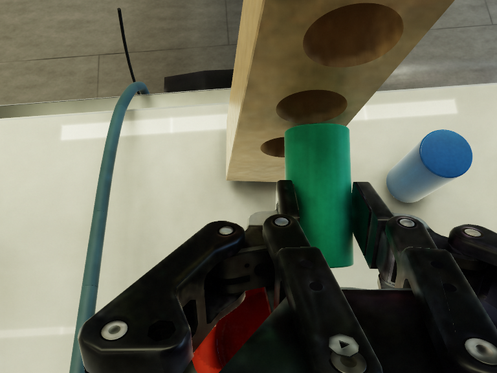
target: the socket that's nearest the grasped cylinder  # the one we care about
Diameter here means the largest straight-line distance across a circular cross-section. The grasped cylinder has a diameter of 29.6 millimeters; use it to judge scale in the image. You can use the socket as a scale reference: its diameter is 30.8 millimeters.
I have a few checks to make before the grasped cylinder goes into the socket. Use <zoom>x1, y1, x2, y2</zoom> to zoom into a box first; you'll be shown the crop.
<zoom>240, 60, 460, 280</zoom>
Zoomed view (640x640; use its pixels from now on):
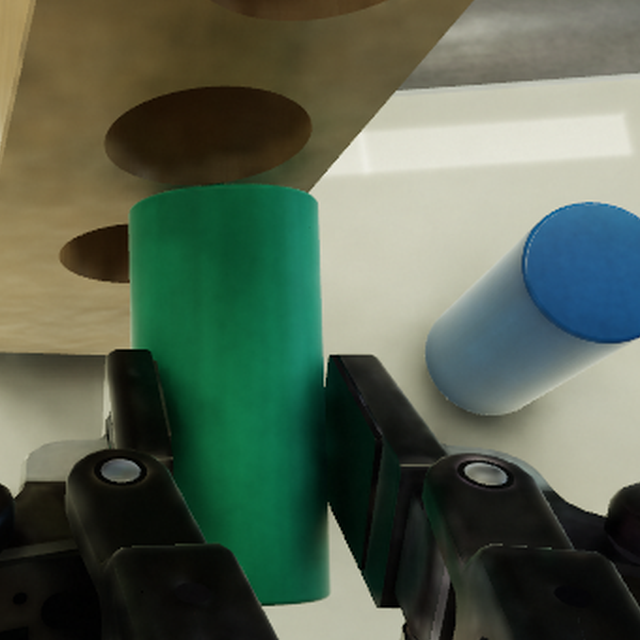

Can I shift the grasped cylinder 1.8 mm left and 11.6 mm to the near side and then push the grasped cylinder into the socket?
No. Tilt the grasped cylinder's back end 11 deg to the near side, pivoting on its leading end. Then make that move, and push it straight in.

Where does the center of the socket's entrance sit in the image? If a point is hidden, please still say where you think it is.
(206, 139)

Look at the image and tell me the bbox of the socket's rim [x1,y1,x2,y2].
[104, 86, 311, 184]

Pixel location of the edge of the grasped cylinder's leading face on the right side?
(318, 201)

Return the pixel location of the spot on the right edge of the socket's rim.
(311, 130)

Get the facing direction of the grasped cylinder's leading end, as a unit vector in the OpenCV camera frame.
[-0.01, -1.00, 0.09]

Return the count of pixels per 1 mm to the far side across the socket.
3.1

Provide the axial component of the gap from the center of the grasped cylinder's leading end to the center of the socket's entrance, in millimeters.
5.9

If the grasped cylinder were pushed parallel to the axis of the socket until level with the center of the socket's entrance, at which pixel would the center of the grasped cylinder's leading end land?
(220, 172)

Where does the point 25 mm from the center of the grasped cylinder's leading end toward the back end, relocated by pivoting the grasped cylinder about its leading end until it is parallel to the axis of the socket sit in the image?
(231, 357)

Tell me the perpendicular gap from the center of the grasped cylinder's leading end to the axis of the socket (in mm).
11.8
